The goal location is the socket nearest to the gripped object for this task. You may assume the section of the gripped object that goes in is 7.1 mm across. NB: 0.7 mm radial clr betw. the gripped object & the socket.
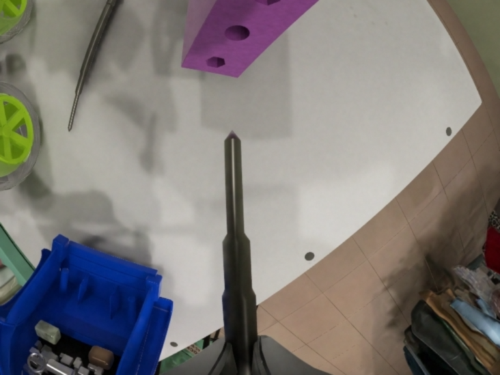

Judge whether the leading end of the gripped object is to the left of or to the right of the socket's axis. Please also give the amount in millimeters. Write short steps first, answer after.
Leading end at x=232, y=129, socket at x=237, y=33
Gap along the axis ≈ 37.8 mm
Pushed straight in, it lands at x=231, y=24
Its miss has a component of 5.5 px left
Scale that way ≈ 3.0 px/mm
Offset = 5.5 / 3.0 = 1.8 mm
=> left, 1.8 mm
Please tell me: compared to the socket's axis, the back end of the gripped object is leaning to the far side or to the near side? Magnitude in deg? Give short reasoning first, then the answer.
Leading end at x=232, y=129
50 mm back along its center line: x=239, y=315
If it were straight, that would be at x=237, y=316
The difference has a component of 0.3 px to the far side
At about 1.37 px/mm, that's 0.3 / 1.37 = 0.2 mm
Its back end leans asin(0.2 / 50) = 0° that way
=> 0°
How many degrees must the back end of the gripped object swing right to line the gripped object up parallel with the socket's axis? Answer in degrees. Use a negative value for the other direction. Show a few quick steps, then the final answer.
Leading end at x=232, y=129
50 mm back along its center line: x=239, y=315
If it were straight, that would be at x=237, y=316
The difference has a component of 2.0 px right
At about 3.76 px/mm, that's 2.0 / 3.76 = 0.5 mm
Its back end leans asin(0.5 / 50) = 1° that way, so its leading end points left
=> -1
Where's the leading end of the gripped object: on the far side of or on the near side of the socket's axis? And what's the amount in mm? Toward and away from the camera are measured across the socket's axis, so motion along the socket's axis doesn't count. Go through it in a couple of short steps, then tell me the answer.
Leading end at x=232, y=129, socket at x=237, y=33
Gap along the axis ≈ 37.8 mm
Pushed straight in, it lands at x=231, y=24
Its miss has a component of 9.2 px to the near side
Scale that way ≈ 1.87 px/mm
Offset = 9.2 / 1.87 = 4.9 mm
=> near side, 4.9 mm
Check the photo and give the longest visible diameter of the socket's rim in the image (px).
25 px
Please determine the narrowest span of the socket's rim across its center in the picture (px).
15 px
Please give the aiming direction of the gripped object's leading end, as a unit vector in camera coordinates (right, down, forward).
[-0.04, -0.99, 0.10]
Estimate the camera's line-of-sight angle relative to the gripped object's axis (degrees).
71°
